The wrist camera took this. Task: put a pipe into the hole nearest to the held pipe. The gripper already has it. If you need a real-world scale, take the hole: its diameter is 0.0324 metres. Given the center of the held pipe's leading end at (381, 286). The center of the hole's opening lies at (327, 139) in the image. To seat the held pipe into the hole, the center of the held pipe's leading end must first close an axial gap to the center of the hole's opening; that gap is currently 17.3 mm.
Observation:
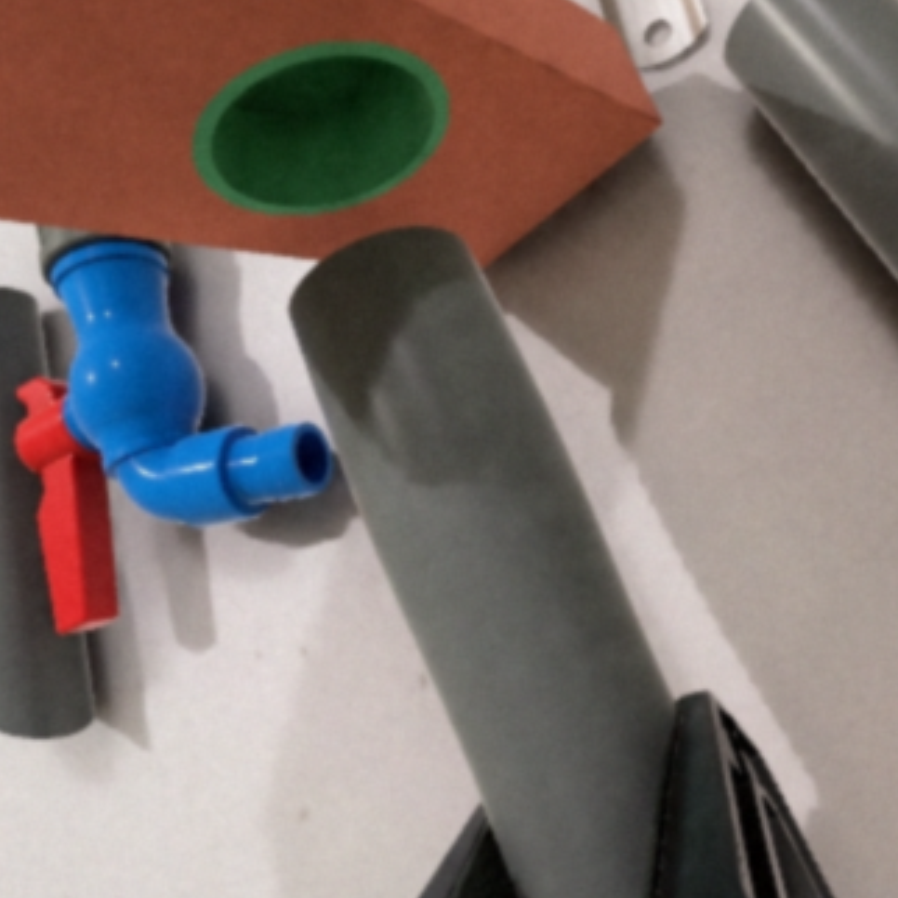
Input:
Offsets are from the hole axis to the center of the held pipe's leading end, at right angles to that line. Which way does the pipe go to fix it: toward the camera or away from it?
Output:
Toward the camera, 15.5 mm.
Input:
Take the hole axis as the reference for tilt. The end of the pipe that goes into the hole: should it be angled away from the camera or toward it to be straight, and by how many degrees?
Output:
Toward the camera, 3°
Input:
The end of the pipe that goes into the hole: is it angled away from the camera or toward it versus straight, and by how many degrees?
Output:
Away from the camera, 3°
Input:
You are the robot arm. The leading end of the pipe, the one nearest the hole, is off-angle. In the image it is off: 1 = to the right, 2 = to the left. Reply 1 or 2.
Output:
2
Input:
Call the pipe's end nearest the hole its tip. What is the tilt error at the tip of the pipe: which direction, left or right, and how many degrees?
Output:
Left, 4°
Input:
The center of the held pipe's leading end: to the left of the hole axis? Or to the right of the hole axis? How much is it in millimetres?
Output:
0.5 mm right
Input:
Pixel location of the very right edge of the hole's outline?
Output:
(434, 108)
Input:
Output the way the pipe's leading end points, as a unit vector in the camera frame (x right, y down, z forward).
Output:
[-0.40, -0.85, 0.34]
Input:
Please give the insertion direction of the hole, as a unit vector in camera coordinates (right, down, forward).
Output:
[-0.34, -0.89, 0.30]
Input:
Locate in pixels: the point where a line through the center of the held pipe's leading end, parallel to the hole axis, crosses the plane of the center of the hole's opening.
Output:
(350, 195)
